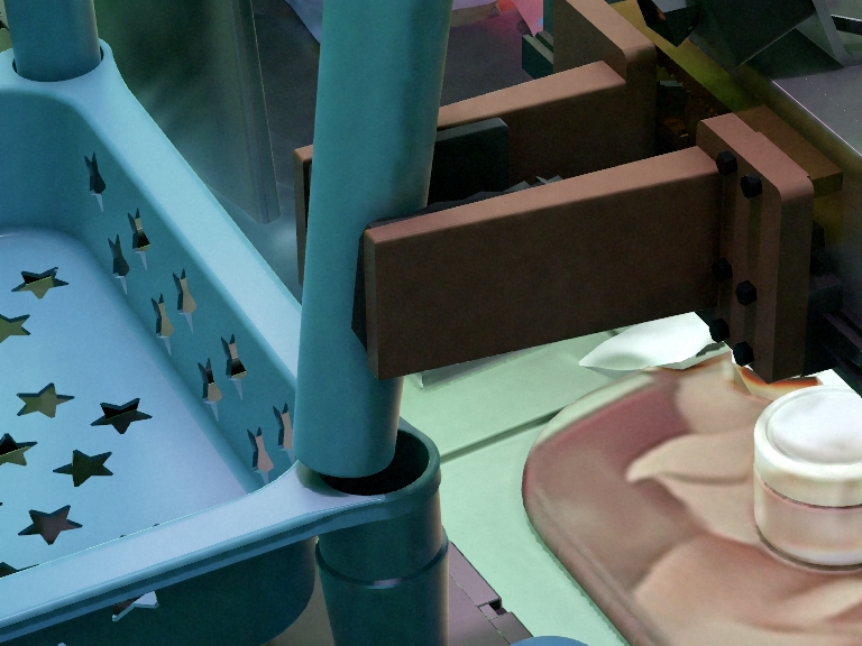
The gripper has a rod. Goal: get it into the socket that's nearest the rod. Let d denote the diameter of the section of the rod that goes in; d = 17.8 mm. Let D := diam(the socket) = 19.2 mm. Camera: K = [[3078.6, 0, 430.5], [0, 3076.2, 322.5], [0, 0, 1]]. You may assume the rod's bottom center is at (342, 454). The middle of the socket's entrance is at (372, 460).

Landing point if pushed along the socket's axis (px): (344, 467)
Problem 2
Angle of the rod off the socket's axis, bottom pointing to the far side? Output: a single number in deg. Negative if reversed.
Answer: -4
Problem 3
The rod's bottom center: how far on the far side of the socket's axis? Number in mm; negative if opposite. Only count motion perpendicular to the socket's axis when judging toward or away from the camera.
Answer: -1.1
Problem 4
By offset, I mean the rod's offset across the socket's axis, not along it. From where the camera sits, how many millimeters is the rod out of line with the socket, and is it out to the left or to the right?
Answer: 5.0 mm, to the left
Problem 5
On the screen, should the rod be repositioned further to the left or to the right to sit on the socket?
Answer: It should be repositioned further to the right.
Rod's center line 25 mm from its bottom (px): (355, 328)
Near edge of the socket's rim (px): (376, 494)
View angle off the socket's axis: 53 deg
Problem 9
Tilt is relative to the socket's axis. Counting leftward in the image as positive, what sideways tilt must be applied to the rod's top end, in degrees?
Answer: 10°
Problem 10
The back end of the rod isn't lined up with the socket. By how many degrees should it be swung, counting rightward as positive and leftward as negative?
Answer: -10°
